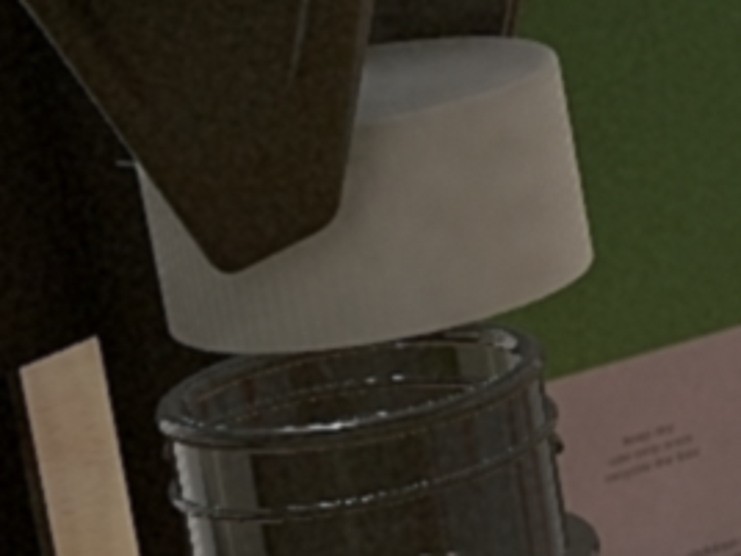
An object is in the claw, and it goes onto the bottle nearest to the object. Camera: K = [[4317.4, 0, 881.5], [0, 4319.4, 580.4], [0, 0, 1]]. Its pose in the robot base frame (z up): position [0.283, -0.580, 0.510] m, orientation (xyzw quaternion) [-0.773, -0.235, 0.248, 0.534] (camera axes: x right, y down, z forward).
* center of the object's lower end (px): [382, 292]
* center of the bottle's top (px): [349, 373]
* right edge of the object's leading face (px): [592, 254]
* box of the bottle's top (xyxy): [152, 318, 544, 432]
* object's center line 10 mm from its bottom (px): [361, 181]
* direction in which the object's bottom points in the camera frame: [0.15, 0.94, 0.30]
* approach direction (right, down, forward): [0.13, 0.94, 0.31]
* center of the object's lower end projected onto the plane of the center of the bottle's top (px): [388, 327]
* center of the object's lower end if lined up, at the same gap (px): [343, 336]
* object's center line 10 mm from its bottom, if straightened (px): [362, 180]

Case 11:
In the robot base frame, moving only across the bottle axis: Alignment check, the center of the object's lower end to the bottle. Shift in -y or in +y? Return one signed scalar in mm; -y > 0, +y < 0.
12

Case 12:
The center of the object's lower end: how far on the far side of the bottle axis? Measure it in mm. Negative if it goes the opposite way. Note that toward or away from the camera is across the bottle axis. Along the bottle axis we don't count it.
14

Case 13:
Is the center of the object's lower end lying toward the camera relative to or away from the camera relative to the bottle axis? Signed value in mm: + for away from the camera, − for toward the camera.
14

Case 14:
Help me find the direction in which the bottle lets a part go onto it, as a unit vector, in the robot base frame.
[0.00, 0.00, -1.00]

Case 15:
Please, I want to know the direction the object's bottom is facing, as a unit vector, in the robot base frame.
[0.01, 0.01, -1.00]

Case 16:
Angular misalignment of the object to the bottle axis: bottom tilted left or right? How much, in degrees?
right, 1°

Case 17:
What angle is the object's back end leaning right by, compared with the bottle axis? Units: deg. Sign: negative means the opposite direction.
-1

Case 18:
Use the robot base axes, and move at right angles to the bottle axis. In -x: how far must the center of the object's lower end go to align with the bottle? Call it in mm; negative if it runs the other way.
-8

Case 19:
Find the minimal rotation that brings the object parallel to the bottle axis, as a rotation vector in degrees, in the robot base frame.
[0, 1, 0]
